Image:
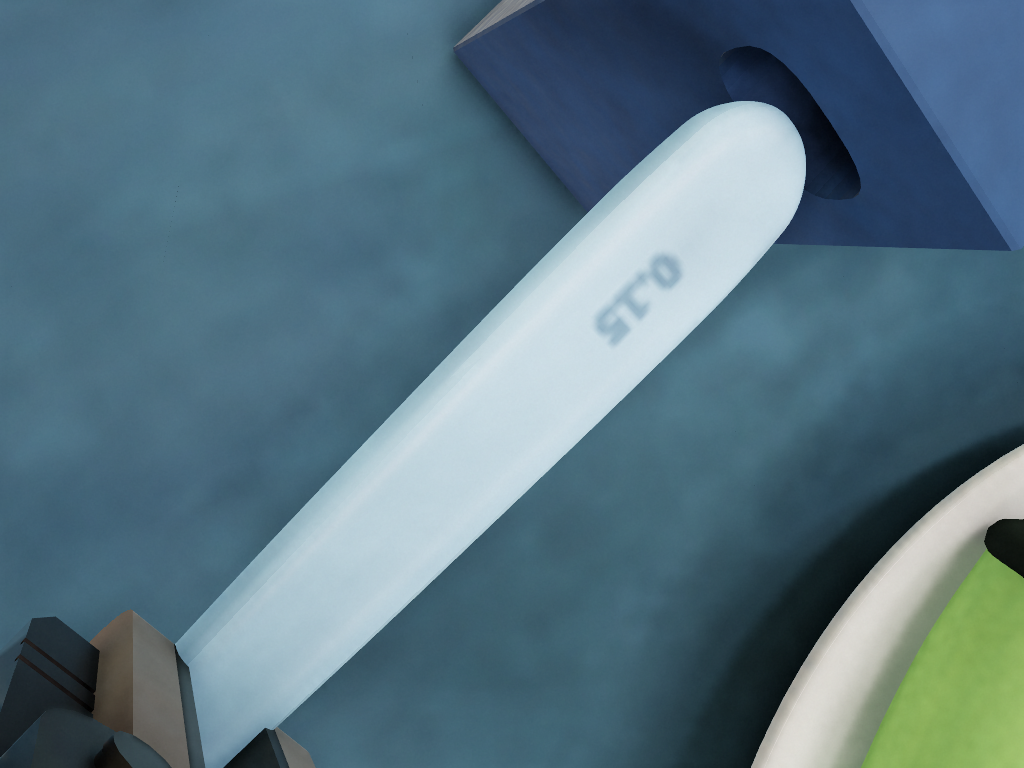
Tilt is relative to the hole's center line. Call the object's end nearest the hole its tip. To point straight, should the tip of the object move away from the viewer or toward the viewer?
away
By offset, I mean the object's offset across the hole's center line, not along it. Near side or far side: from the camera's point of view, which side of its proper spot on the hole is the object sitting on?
Near side
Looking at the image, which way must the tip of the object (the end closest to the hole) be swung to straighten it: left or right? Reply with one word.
left
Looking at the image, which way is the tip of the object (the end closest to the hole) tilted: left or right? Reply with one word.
right
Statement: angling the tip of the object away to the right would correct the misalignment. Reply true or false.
false
